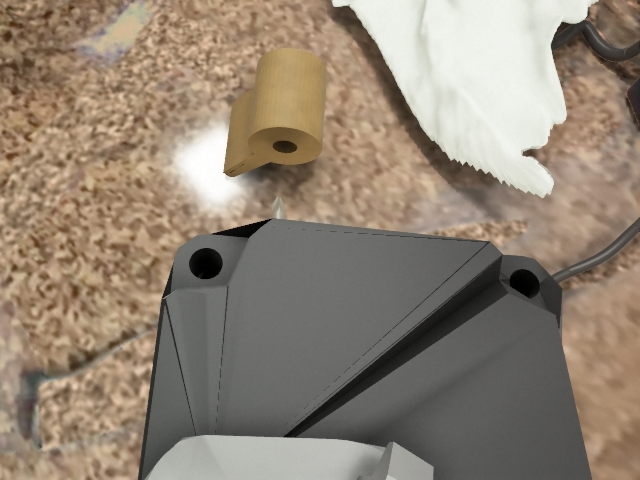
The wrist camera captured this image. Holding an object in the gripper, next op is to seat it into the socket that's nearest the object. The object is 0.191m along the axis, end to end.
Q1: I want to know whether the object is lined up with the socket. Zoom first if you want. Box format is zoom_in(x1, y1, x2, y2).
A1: zoom_in(220, 100, 360, 240)
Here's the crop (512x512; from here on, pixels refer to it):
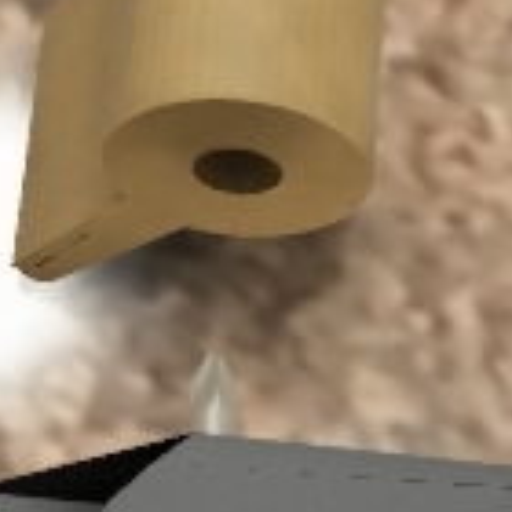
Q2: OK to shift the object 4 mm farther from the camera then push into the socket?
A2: No. Swing the object's rear end 3 deg left and 17 deg farther from the camera, pivoting on its leading end. Then make that move, and push it straight in.
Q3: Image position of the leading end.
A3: (215, 353)
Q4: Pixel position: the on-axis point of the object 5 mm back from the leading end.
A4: (214, 388)
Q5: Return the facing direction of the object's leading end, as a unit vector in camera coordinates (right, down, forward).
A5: [-0.03, -0.79, 0.61]
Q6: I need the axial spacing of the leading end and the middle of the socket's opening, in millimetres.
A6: 25 mm
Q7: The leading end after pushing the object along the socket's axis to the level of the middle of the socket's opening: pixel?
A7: (233, 151)
